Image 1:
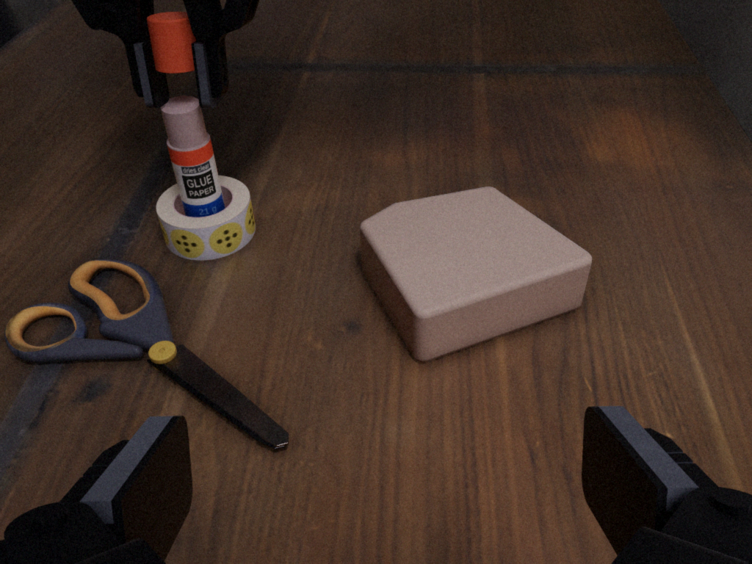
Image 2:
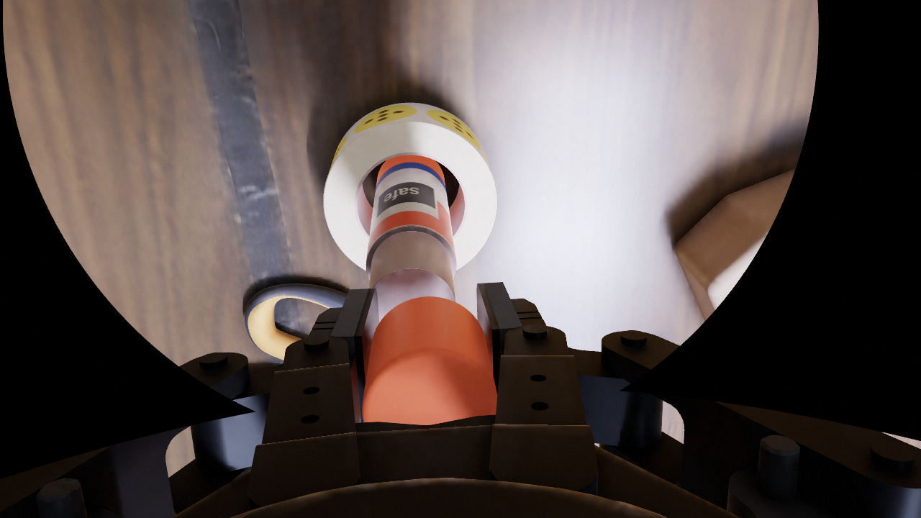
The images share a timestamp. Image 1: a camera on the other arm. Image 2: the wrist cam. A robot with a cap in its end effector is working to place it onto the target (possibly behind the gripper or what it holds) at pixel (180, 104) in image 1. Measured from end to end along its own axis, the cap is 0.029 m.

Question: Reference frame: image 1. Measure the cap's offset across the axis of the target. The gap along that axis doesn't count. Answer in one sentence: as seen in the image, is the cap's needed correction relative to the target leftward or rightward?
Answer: Its needed correction is leftward.
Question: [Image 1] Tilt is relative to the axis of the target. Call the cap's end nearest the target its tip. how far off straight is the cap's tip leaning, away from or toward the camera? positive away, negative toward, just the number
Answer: -9°
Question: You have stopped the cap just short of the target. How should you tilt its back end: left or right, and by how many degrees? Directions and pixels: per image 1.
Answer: Left, 3°
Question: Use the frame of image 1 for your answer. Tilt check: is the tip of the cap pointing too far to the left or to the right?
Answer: left
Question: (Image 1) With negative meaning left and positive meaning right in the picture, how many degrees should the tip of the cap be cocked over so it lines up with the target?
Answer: 3°
